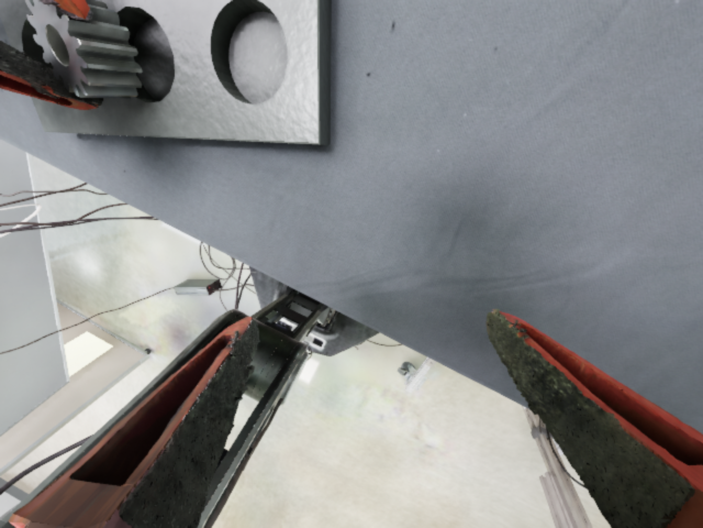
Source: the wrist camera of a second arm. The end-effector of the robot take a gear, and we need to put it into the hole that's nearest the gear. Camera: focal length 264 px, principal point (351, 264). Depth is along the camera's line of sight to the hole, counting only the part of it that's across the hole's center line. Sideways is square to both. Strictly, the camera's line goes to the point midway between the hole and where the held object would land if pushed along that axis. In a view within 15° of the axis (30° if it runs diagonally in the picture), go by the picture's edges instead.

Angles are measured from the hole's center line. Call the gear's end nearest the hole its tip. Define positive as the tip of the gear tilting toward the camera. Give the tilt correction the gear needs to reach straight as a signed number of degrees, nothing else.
-10.5
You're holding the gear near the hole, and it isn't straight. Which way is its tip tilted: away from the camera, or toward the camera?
toward
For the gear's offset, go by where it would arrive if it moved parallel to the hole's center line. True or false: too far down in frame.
True
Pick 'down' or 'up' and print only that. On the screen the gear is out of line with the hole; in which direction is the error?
down
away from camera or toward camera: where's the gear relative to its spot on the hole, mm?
away from camera, 9 mm
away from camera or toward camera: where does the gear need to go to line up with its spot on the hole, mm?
toward camera, 9 mm
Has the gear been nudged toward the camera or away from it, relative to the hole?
Away from it
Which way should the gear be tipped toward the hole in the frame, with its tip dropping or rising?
dropping
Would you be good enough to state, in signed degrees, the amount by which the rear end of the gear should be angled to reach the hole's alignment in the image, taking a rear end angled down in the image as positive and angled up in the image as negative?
-10.1°
